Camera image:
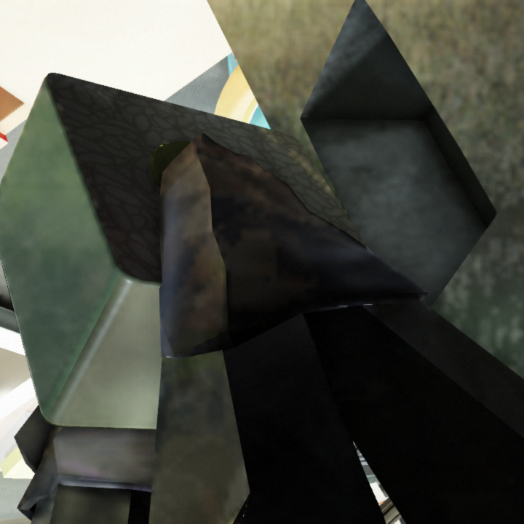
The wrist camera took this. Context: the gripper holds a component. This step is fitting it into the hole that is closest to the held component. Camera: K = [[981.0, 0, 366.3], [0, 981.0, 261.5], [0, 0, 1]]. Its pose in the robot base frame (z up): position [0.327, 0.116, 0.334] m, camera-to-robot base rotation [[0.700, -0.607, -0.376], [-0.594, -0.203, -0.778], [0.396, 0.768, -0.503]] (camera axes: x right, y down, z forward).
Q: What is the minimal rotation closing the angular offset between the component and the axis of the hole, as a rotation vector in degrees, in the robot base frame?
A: [5, 2, 12]
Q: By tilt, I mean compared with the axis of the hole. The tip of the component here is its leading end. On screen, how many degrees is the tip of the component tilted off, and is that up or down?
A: 11.7°, down
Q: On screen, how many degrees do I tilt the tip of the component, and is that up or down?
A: 11.7°, up
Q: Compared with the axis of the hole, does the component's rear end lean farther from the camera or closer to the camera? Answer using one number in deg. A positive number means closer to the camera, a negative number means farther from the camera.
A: 5.9
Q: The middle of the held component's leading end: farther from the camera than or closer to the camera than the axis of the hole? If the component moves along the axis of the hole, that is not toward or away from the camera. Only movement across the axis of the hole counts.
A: Farther
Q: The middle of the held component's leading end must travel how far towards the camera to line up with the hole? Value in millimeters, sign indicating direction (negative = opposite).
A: 11.1
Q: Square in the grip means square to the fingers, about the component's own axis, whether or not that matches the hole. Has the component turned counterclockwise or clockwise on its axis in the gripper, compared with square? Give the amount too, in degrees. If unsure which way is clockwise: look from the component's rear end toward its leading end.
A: Counterclockwise, 9.8 degrees
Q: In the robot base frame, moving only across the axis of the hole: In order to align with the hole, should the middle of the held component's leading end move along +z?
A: No
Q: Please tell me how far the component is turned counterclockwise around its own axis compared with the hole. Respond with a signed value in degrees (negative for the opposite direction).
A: 9.5
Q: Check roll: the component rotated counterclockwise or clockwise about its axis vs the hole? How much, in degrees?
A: Counterclockwise, 9.5 degrees
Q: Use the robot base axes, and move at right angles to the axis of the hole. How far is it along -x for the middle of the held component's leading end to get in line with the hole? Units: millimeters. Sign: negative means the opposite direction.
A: -16.5
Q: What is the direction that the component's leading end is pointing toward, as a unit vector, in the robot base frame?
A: [0.22, -0.97, 0.09]
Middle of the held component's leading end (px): (311, 277)
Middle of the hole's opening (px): (384, 159)
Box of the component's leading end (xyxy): [233, 135, 412, 435]
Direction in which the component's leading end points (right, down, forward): [0.77, 0.13, 0.63]
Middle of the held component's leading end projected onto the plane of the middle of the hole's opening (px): (345, 274)
